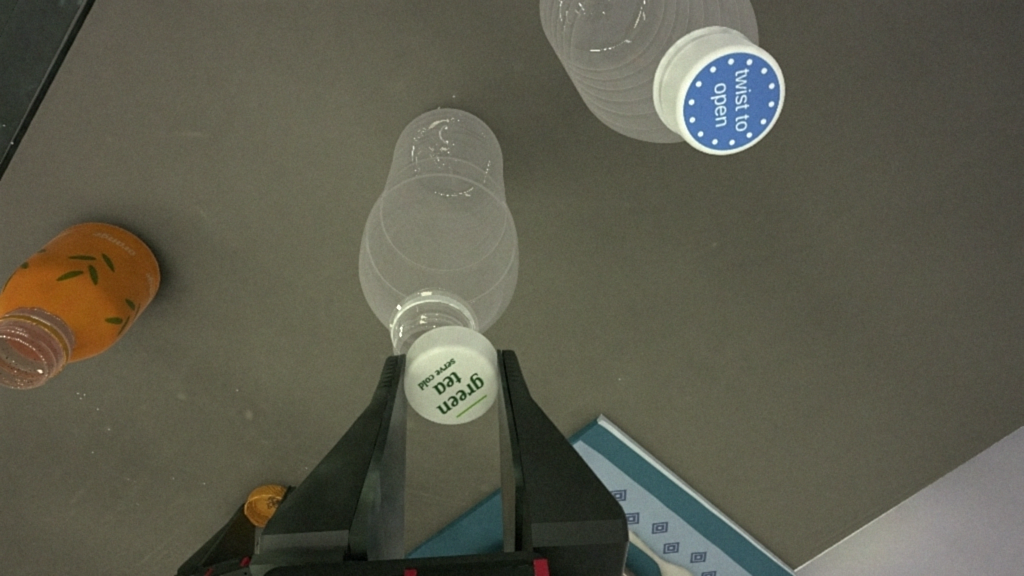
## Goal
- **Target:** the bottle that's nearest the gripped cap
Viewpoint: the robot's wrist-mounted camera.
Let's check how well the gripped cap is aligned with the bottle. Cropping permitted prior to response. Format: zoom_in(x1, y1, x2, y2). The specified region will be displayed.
zoom_in(390, 280, 570, 460)
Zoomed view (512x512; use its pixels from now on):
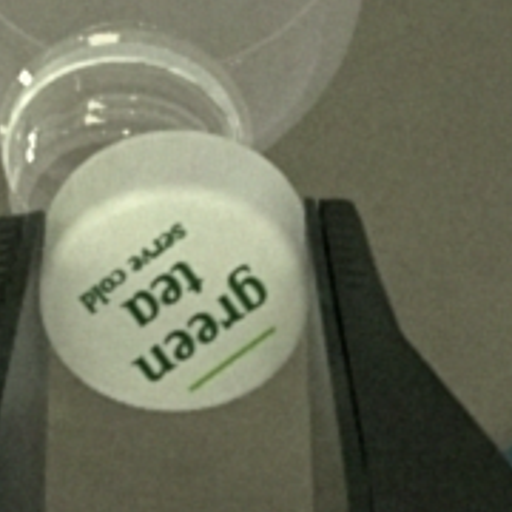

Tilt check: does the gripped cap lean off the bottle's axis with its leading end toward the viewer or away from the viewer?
away

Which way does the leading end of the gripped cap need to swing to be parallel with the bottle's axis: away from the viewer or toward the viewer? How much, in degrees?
5° toward

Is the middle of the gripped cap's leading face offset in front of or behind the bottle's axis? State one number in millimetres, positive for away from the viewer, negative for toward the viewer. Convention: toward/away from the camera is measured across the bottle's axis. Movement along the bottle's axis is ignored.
-3.0

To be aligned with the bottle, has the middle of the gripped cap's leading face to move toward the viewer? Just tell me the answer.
no
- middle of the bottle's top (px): (118, 217)
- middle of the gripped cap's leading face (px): (177, 244)
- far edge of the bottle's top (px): (114, 299)
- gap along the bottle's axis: 8.8 mm
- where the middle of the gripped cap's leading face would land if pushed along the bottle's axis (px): (179, 199)
